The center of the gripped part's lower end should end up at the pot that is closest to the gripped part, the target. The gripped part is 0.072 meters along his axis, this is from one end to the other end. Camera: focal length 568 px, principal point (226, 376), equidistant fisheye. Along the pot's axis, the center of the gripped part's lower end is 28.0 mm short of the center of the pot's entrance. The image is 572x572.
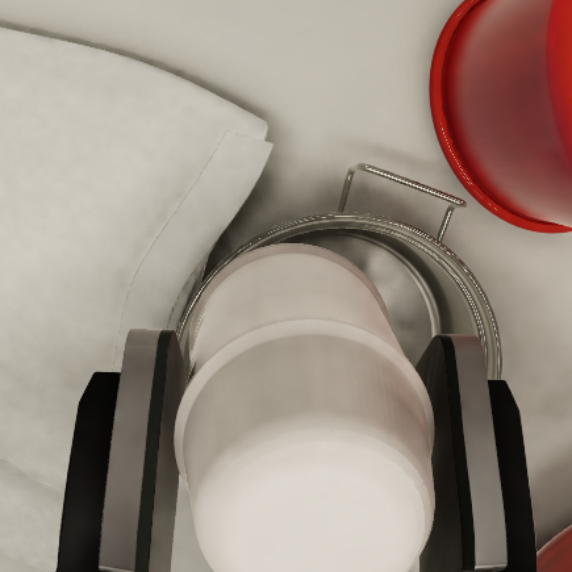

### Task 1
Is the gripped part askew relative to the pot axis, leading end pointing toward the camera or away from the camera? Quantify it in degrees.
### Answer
1° away
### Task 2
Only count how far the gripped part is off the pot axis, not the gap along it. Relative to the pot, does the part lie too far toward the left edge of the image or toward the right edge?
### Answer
It lies too far toward the left edge.
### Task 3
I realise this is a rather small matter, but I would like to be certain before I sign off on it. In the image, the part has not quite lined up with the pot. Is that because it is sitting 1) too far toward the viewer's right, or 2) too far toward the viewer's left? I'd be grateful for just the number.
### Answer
2
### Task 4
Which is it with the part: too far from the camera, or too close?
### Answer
Too close to the camera, 26 mm.
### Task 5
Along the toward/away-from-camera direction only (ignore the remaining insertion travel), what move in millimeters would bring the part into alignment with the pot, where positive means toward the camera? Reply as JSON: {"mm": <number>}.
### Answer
{"mm": -26}
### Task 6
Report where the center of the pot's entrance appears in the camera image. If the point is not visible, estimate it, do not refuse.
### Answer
(342, 386)
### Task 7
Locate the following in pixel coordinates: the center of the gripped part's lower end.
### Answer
(291, 343)
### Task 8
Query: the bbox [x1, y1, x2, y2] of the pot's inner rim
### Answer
[177, 220, 497, 521]
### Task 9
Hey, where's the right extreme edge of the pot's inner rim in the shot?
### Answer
(496, 345)
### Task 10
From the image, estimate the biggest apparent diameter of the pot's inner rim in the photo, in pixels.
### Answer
323
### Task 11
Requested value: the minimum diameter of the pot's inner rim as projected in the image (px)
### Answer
298
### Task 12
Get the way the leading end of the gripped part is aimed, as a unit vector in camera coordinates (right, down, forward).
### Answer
[0.06, -0.36, 0.93]
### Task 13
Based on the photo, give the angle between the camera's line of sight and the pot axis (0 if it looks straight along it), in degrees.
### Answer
24
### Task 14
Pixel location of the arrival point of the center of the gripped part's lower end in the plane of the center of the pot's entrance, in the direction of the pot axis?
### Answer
(285, 311)
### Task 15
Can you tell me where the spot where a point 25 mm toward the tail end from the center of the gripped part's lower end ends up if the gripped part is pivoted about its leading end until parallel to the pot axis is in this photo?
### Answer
(297, 386)
